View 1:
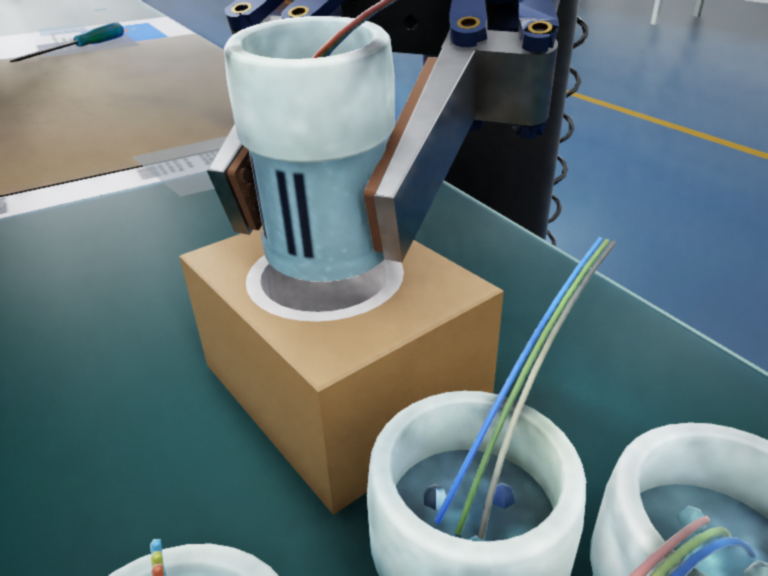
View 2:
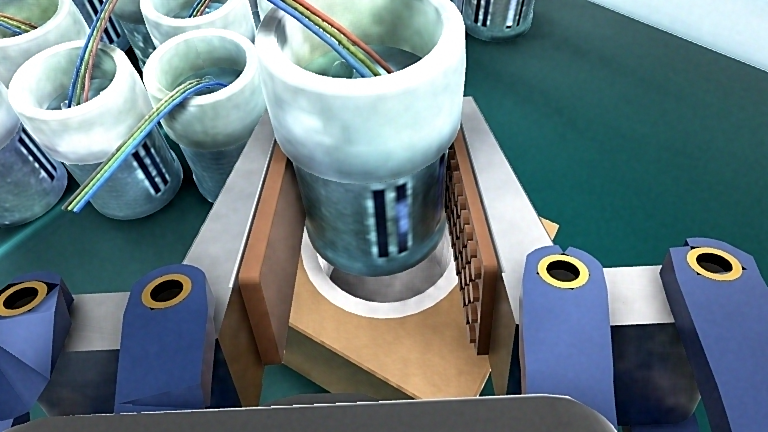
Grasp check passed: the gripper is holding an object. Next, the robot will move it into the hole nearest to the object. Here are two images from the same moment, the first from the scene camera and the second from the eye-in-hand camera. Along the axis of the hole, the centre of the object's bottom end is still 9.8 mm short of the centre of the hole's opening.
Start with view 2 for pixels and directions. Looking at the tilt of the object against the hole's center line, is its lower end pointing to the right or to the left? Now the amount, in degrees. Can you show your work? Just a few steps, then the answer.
Lower end at (376, 218)
50 mm back along its center line: (360, 36)
If it were straight, that would be at (367, 49)
The difference has a component of 7.4 px to the left
At about 6.0 px/mm, that's 7.4 / 6.0 = 1.2 mm
Its top leans asin(1.2 / 50) = 1° that way, so its lower end points to the right
Answer: right, 1 deg
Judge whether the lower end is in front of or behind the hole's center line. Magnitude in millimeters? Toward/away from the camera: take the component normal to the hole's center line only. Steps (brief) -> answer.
View 2: lower end at (376, 218), hole at (385, 239)
View 1: lower end at (328, 244), hole at (325, 273)
Let g be the gap along the axis, d the offset away from view 2's camera, and s the offset to the right in view 2
s ≈ -1.9 mm
In view 2 it looks 5.3 mm out along the axis: 0.52 g + 0.85 d + 0.01 s = 5.3
In view 1 it looks 7.7 mm out along the axis: 0.84 g - 0.48 d + 0.24 s = 7.7
Solving: g = 9.8 mm, d = 0.2 mm
Answer: behind, 0.2 mm
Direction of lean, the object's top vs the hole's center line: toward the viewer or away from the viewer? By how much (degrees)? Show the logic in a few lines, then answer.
If it were straight, the object would be seen about 34° from end-on
It's seen about 38° from end-on
Its top leans 38 - 34 = 4° away from the viewer, so its lower end points toward the viewer
Answer: away, 4 deg
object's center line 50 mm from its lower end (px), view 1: (308, 48)
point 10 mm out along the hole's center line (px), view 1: (322, 242)
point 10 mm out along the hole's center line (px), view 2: (384, 218)
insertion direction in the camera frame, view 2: [0.02, 0.56, 0.83]
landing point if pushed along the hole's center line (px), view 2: (377, 239)
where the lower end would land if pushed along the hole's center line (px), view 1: (331, 275)
